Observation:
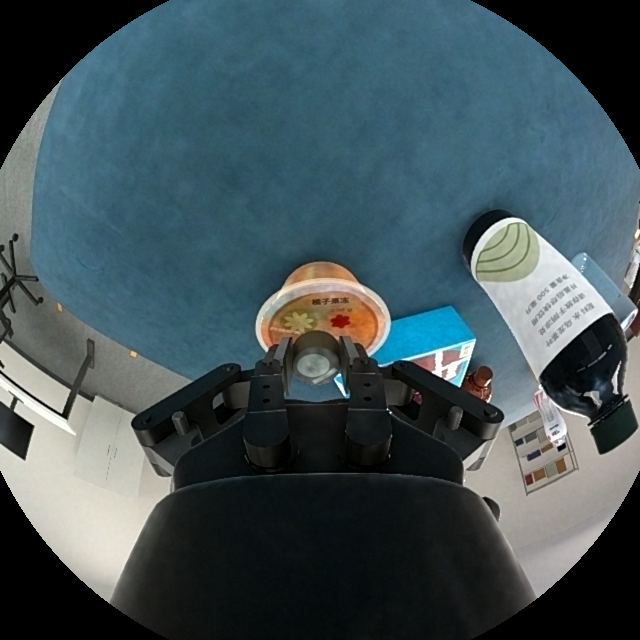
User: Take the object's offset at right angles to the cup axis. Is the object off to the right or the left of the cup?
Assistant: It's off to the left.
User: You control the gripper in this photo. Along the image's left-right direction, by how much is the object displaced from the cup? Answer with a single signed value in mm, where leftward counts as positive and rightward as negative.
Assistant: +4.6 mm
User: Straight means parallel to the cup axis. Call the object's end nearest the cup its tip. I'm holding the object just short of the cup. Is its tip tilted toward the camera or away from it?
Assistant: Away from the camera.
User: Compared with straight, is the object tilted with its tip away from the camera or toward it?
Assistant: It's tilted with its tip away from the camera.
